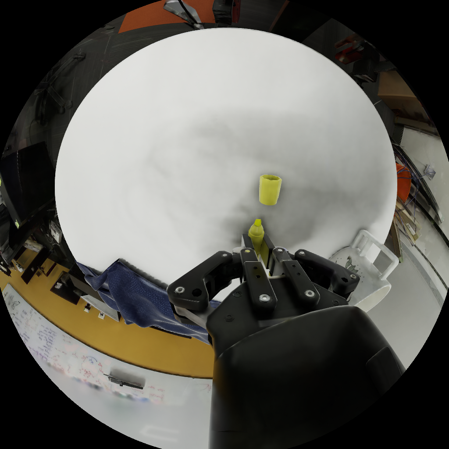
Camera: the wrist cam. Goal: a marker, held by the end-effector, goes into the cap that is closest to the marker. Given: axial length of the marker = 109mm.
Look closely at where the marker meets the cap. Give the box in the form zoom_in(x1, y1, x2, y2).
zoom_in(220, 170, 320, 270)
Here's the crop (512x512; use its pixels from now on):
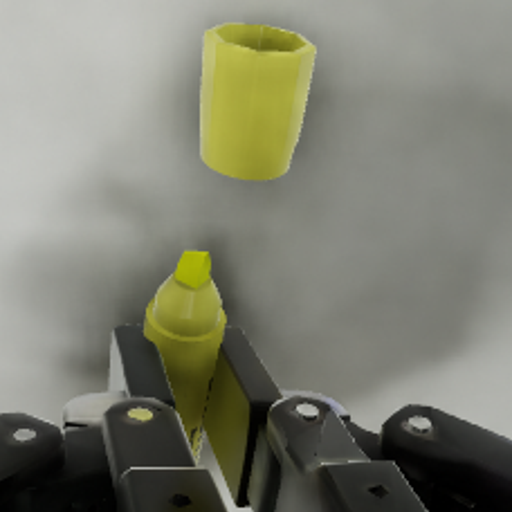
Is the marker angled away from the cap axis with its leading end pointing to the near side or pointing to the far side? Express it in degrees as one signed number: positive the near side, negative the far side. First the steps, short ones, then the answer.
Leading end at (198, 249)
30 mm back along its center line: (179, 368)
If it were straight, that would be at (180, 373)
The difference has a component of 4.8 px to the far side
At about 3.09 px/mm, that's 4.8 / 3.09 = 1.6 mm
Its rear end leans asin(1.6 / 30) = 3° that way, so its leading end points to the near side
Answer: 3
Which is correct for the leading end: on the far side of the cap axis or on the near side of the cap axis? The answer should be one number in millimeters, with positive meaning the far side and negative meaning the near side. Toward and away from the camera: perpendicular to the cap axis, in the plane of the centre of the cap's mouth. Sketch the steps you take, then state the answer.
Leading end at (198, 249), cap at (244, 160)
Gap along the axis ≈ 16.3 mm
Pushed straight in, it lands at (209, 170)
Its miss has a component of 14.3 px to the near side
Scale that way ≈ 2.37 px/mm
Offset = 14.3 / 2.37 = 6.0 mm
Answer: -6.0
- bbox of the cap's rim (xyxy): [204, 144, 284, 179]
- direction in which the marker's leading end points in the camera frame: [0.00, -0.80, -0.60]
